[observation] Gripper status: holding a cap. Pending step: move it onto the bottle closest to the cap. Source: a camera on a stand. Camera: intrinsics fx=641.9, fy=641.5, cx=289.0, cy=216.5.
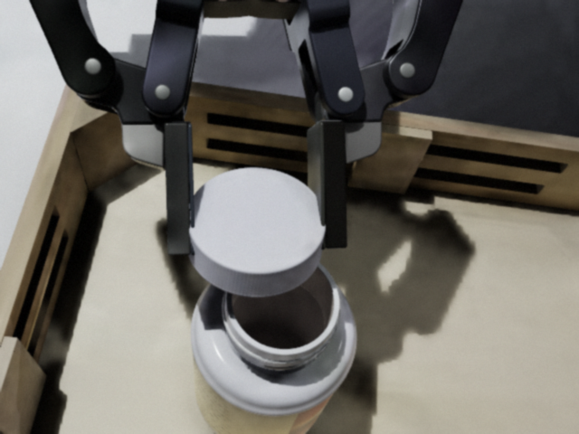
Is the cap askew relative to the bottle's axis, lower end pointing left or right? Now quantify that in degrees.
right, 3 deg
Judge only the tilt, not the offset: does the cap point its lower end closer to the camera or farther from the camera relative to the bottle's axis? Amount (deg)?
closer, 10 deg
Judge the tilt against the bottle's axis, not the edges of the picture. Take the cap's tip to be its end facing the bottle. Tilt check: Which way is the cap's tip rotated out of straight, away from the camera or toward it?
The tip is rotated 10° toward the camera.
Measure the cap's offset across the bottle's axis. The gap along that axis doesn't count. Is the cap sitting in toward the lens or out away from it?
out
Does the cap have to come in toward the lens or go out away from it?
in
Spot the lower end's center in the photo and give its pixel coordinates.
[255, 241]
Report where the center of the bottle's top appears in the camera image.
[283, 299]
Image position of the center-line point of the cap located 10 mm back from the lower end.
[256, 219]
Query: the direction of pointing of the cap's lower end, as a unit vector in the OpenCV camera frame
[-0.09, 0.65, 0.75]
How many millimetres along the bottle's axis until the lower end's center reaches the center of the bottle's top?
11.6 mm
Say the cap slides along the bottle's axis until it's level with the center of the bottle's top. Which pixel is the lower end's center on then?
[252, 258]
